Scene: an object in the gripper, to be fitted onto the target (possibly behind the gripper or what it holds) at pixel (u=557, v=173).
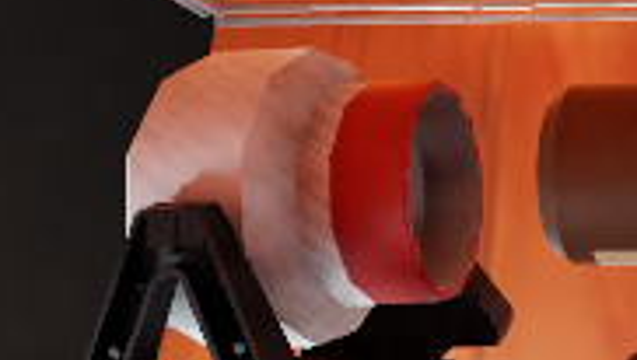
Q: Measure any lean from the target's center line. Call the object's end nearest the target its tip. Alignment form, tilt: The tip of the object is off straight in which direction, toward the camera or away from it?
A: The tip is off straight by 2.4° away from the camera.
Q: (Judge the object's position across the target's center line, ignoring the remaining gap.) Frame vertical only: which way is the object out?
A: Toward the bottom
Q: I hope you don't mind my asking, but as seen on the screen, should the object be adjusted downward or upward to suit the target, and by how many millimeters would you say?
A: Upward, 3.9 mm
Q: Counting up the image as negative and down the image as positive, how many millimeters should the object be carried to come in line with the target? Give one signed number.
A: -3.9 mm
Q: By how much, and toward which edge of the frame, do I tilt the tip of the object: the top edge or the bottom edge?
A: 2.5° toward the bottom edge
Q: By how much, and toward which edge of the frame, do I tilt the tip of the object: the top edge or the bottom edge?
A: 2.5° toward the bottom edge
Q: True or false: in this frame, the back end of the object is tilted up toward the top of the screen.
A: False
